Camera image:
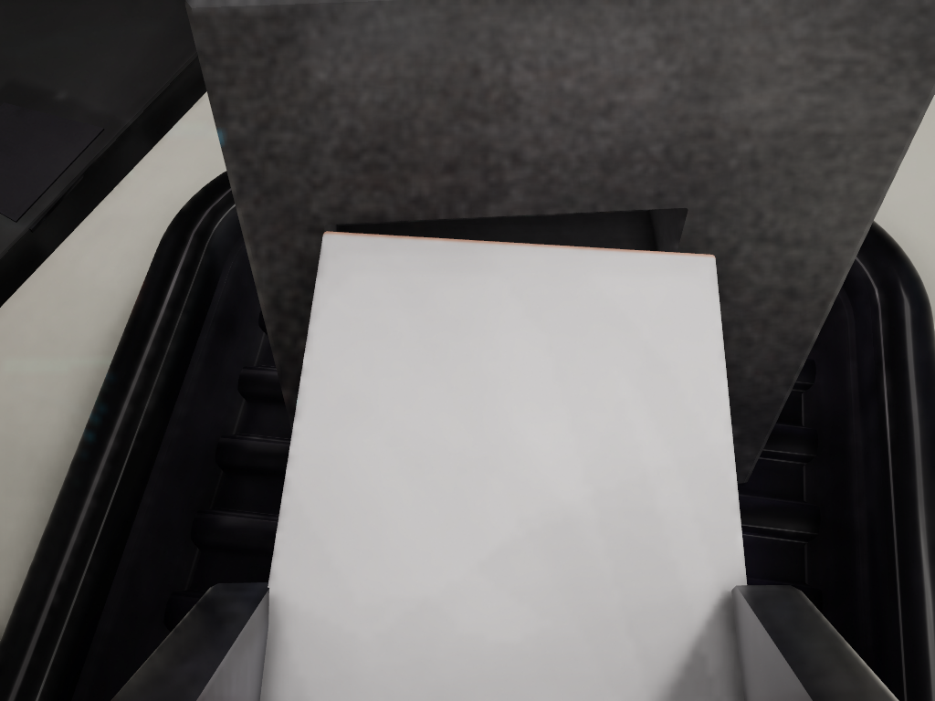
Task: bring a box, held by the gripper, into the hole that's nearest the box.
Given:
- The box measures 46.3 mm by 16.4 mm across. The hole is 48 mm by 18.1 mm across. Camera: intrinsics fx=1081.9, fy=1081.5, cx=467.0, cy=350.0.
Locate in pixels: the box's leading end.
(514, 282)

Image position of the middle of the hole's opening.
(505, 259)

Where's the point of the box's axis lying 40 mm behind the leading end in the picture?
(505, 591)

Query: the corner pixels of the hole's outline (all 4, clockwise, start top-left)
(323, 224), (688, 207), (666, 290), (336, 307)

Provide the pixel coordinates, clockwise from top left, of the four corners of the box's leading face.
(323, 229), (715, 253), (687, 331), (332, 309)

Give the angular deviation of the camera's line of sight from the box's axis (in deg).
53°

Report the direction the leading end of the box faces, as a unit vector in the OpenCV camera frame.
[0.05, -0.84, 0.55]

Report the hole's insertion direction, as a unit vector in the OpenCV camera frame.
[-0.07, -0.83, 0.56]

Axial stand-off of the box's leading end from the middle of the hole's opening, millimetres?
12 mm

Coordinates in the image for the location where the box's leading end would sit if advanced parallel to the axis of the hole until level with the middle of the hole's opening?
(506, 210)

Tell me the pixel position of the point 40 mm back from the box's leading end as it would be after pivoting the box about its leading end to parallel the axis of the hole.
(550, 588)

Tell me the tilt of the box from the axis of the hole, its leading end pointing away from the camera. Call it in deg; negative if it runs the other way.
0

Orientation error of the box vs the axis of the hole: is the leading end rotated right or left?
Right

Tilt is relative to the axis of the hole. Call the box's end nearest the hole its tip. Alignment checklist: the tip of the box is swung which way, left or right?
right

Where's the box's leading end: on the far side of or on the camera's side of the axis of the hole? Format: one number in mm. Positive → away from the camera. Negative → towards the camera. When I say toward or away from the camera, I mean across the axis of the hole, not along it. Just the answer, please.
-10

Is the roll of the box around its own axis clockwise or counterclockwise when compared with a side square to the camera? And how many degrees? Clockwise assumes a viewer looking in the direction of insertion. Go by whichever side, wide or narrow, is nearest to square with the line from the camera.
Clockwise, 3°

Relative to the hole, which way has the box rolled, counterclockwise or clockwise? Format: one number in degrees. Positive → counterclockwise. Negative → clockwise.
-1

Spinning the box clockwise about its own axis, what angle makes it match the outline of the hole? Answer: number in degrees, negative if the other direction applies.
-1

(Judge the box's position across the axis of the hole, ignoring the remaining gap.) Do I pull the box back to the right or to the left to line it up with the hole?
left
